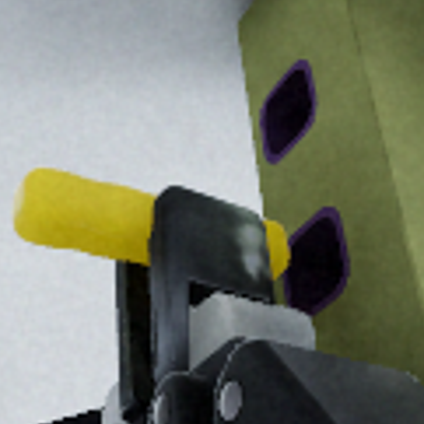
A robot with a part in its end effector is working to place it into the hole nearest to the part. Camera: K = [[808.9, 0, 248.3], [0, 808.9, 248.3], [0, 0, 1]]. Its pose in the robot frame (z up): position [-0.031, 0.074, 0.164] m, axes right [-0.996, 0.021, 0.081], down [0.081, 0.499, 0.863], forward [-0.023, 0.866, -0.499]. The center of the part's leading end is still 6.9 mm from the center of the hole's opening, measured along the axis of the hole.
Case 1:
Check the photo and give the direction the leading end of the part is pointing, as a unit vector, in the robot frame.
[-0.84, 0.54, -0.02]

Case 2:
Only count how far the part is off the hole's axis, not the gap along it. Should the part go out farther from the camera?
No

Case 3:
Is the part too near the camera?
No

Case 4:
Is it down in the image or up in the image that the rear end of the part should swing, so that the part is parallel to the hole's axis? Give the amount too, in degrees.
up, 1°

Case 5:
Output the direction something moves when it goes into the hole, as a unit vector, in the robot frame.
[-0.84, 0.55, 0.00]
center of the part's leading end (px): (277, 257)
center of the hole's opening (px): (313, 265)
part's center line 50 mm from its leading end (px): (34, 203)
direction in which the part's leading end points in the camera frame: [0.85, 0.19, 0.50]
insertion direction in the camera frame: [0.84, 0.21, 0.49]
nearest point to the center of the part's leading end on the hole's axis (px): (285, 258)
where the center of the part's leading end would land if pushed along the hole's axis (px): (305, 263)
